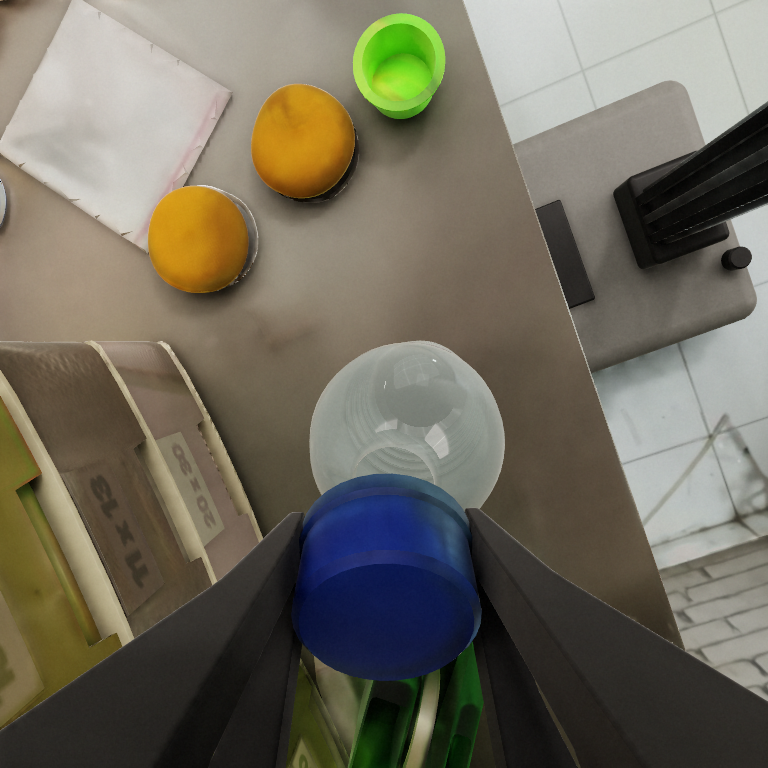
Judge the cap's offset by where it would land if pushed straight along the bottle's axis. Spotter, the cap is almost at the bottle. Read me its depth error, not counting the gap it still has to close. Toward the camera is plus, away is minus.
+5 mm
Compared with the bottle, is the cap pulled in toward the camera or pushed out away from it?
Pulled in
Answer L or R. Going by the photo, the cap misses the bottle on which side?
R
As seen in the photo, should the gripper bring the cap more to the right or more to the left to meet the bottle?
It should bring it more to the left.
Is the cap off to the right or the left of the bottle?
It's off to the right.
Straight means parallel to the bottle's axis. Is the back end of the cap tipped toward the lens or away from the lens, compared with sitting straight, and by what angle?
Away from the lens, 21°
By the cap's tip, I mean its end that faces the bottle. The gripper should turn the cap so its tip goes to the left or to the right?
So the tip goes to the right.
